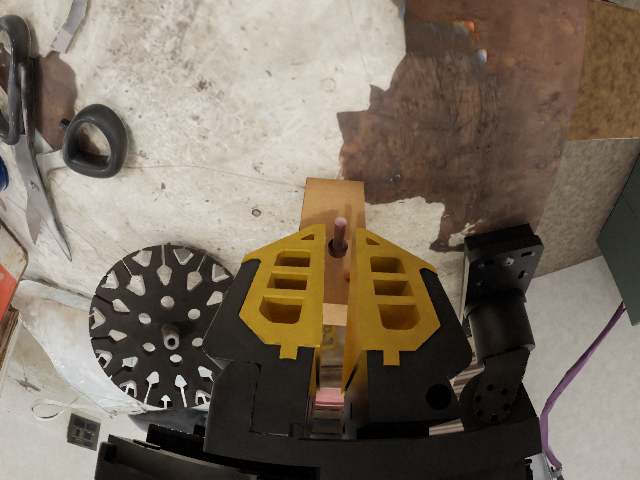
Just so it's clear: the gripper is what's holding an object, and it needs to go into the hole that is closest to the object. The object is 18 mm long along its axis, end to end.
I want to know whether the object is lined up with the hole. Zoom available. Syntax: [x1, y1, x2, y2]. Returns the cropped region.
[280, 200, 390, 310]
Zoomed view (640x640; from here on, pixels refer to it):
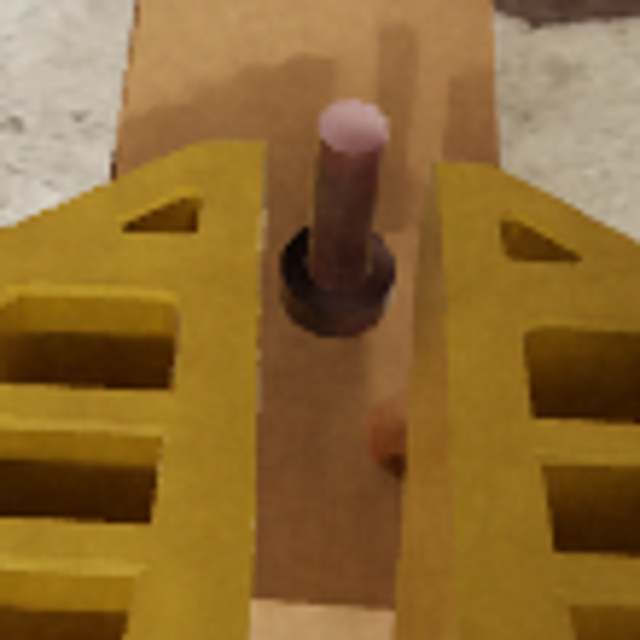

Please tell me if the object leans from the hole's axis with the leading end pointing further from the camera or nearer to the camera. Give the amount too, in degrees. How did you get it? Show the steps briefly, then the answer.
If it were straight, the object would be seen about 37° from end-on
It's seen about 35° from end-on
Its back end leans 37 - 35 = 2° nearer to the camera, so its leading end points further from the camera
So: further, 2 degrees

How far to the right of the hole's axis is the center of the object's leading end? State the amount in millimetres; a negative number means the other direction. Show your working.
Leading end at (335, 290), hole at (418, 435)
Gap along the axis ≈ 26.7 mm
Pushed straight in, it lands at (305, 478)
Its miss has a component of 101.2 px to the left
Scale that way ≈ 11.73 px/mm
Offset = 101.2 / 11.73 = 8.6 mm
So: -8.6

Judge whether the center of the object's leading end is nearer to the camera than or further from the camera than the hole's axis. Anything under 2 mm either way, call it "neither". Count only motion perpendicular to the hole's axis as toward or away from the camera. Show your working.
Leading end at (335, 290), hole at (418, 435)
Gap along the axis ≈ 26.7 mm
Pushed straight in, it lands at (305, 478)
Its miss has a component of 64.2 px nearer to the camera
Scale that way ≈ 9.98 px/mm
Offset = 64.2 / 9.98 = 6.4 mm
So: nearer

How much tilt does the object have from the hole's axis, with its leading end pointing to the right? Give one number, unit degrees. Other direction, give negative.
+2
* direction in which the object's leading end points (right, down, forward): [0.00, 0.60, 0.80]
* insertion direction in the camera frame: [-0.05, 0.62, 0.78]
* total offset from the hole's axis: 10.8 mm
